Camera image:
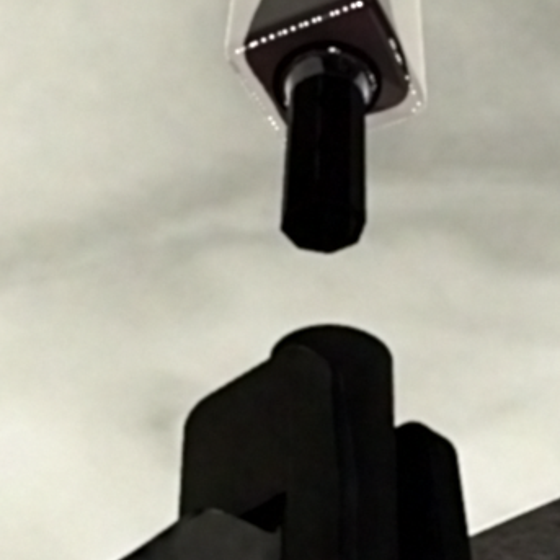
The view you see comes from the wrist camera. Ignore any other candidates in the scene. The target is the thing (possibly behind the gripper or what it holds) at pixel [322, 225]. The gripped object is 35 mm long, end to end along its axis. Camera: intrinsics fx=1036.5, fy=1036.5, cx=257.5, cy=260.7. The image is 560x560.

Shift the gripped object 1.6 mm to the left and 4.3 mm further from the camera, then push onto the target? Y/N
No. That move goes the wrong way. Shift the gripped object 1.6 mm to the left and 4.3 mm nearer to the camera. Then slide it straight on.

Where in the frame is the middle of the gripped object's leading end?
[331, 360]

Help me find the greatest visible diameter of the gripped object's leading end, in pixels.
124 px

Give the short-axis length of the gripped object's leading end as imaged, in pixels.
73 px

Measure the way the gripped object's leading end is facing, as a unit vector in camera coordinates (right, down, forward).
[0.07, -0.75, 0.66]

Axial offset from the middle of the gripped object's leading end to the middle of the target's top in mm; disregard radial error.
20.9 mm

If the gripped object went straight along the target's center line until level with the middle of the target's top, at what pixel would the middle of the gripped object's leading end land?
[333, 245]

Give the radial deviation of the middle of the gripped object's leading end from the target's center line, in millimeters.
4.6 mm
